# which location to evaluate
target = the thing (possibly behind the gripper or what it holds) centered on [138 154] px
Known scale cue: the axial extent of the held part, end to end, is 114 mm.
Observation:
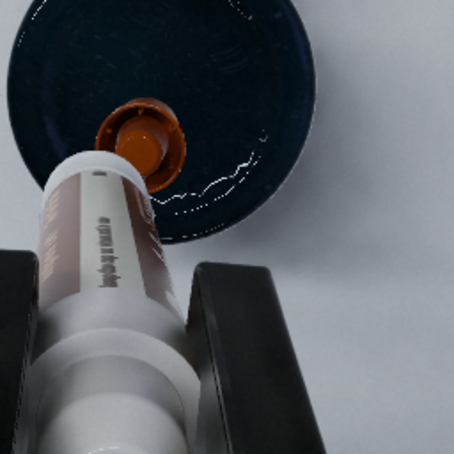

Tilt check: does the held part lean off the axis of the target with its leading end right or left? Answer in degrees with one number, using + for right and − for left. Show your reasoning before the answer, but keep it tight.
Leading end at (95, 203)
50 mm back along its center line: (101, 284)
If it were straight, that would be at (62, 290)
The difference has a component of 39.1 px right
At about 8.02 px/mm, that's 39.1 / 8.02 = 4.9 mm
Its rear end leans asin(4.9 / 50) = 6° that way, so its leading end points left
So: -6
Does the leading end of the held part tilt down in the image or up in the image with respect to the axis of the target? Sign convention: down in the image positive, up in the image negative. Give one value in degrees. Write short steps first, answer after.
Leading end at (95, 203)
50 mm back along its center line: (101, 284)
If it were straight, that would be at (62, 290)
The difference has a component of 5.8 px up in the image
At about 7.73 px/mm, that's 5.8 / 7.73 = 0.8 mm
Its rear end leans asin(0.8 / 50) = 1° that way, so its leading end points down in the image
So: 1
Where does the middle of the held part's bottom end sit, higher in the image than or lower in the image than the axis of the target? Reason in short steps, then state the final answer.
Leading end at (95, 203), target at (138, 154)
Gap along the axis ≈ 26.8 mm
Pushed straight on, it lands at (107, 173)
Its miss has a component of 19.2 px down in the image
Scale that way ≈ 5.18 px/mm
Offset = 19.2 / 5.18 = 3.7 mm
So: Lower
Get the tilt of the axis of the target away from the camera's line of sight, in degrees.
10 degrees
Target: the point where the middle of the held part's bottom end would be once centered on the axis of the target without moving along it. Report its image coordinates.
(131, 181)
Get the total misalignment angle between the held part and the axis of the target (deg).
6 degrees
